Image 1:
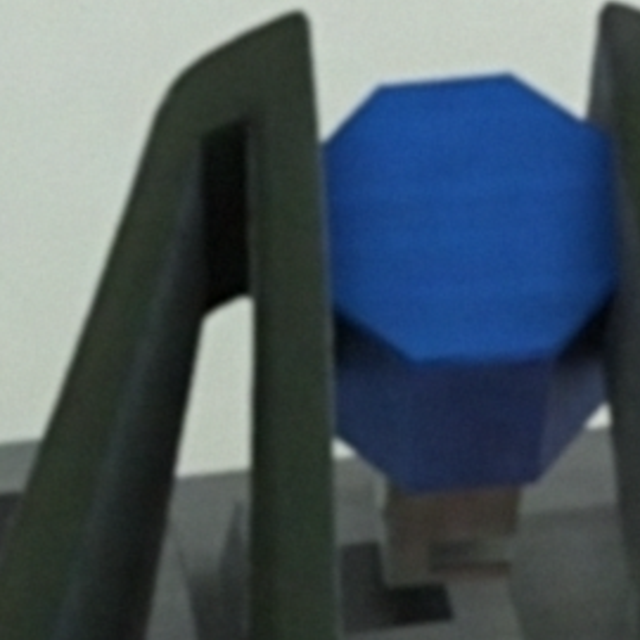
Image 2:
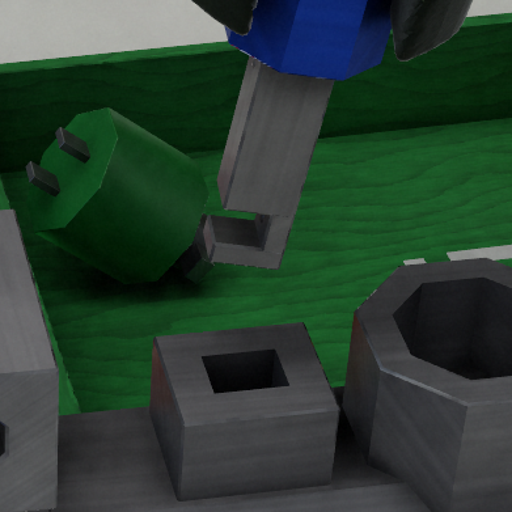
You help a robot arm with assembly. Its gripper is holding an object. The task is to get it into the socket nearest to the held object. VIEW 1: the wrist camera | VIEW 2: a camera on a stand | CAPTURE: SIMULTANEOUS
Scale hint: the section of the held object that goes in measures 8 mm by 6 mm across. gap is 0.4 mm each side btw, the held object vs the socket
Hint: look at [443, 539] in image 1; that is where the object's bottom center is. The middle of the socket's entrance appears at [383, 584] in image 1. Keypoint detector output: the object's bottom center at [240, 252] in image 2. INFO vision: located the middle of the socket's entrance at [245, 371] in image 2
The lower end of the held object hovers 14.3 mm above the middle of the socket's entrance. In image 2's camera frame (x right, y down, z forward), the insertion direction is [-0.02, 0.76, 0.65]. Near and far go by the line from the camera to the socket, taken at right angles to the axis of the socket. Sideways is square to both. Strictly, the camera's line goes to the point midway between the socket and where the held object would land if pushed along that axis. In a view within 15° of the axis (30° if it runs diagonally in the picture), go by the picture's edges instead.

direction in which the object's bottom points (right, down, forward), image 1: [0.10, 0.47, 0.88]
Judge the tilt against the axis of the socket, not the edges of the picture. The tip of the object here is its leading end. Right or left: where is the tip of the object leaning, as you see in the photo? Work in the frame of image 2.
left
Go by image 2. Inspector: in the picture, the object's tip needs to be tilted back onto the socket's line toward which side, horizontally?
Right
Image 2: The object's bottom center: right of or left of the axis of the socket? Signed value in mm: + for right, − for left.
-2
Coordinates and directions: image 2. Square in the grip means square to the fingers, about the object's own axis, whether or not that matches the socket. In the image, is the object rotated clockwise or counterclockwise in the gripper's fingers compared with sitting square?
counterclockwise
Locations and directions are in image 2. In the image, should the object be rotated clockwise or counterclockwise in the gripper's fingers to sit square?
clockwise
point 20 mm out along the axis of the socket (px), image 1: [436, 454]
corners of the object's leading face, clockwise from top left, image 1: [375, 501], [500, 491], [512, 578], [385, 589]
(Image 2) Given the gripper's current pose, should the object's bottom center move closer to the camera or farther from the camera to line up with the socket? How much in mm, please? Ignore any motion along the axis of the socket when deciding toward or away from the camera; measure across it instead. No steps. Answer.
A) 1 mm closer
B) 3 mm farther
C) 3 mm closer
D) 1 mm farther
C
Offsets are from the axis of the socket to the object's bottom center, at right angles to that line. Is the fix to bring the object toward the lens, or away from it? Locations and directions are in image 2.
Toward the lens, 3 mm.
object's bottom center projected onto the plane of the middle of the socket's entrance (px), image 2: [232, 353]
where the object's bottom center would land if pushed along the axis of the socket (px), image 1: [404, 627]
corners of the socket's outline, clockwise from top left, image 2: [200, 356], [275, 348], [290, 386], [214, 394]
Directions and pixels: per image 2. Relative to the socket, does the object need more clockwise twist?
No.
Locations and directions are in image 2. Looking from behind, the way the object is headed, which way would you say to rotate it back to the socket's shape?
Counterclockwise.
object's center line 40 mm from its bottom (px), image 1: [462, 233]
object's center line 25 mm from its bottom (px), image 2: [296, 51]
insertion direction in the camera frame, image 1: [-0.06, 0.51, 0.86]
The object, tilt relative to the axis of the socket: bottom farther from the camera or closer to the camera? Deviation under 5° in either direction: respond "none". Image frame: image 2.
none
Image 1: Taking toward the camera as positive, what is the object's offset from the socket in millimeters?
2 mm
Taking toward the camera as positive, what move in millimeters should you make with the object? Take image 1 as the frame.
-2 mm
